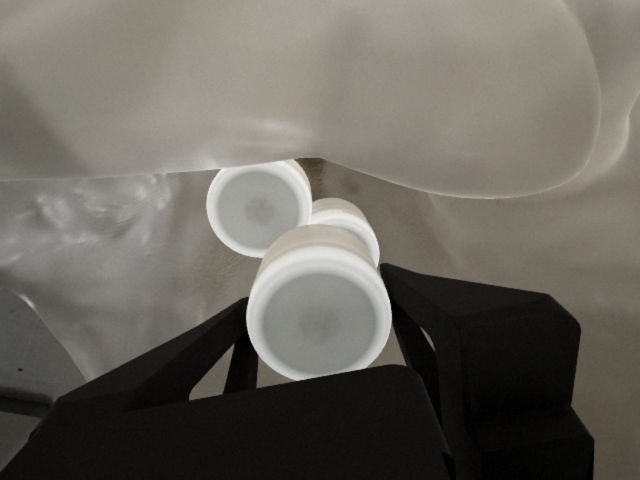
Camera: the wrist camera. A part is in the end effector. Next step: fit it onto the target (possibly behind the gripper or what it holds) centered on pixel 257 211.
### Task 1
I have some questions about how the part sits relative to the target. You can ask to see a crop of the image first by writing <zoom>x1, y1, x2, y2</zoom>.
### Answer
<zoom>130, 90, 450, 410</zoom>
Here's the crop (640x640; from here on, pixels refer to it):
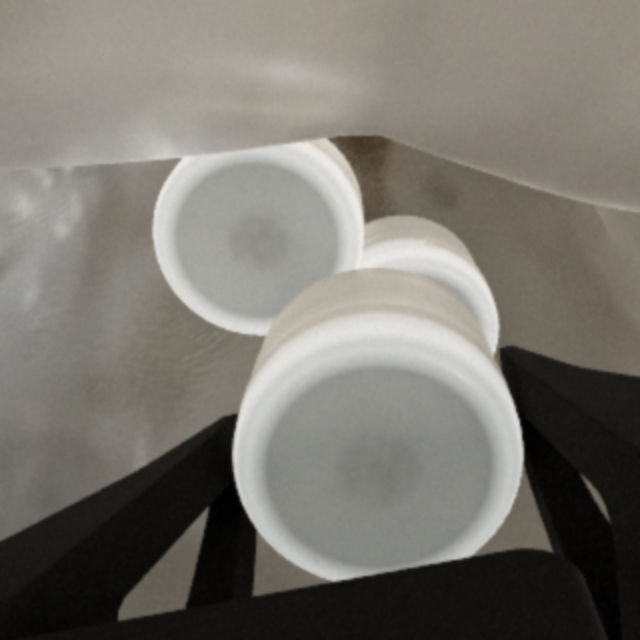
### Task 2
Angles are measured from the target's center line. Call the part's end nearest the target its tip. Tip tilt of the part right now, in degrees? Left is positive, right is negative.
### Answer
-2°
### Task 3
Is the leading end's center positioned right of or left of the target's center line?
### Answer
Right
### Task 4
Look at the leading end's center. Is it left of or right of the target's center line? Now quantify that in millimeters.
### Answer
31.8 mm right
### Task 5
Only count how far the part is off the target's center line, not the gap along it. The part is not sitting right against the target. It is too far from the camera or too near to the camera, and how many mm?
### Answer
Too far from the camera, by 21.4 mm.
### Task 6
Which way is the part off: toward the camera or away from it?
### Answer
Away from the camera, 21.4 mm.
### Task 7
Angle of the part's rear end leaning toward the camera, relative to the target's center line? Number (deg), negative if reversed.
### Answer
+4
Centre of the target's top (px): (255, 243)
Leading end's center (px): (375, 381)
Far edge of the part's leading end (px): (359, 483)
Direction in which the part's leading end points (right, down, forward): [-0.03, -0.29, 0.96]
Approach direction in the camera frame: [-0.04, -0.36, 0.93]
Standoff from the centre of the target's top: 24.5 mm
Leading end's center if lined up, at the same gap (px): (242, 276)
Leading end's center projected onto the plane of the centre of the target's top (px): (371, 337)
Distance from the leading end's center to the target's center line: 38.3 mm
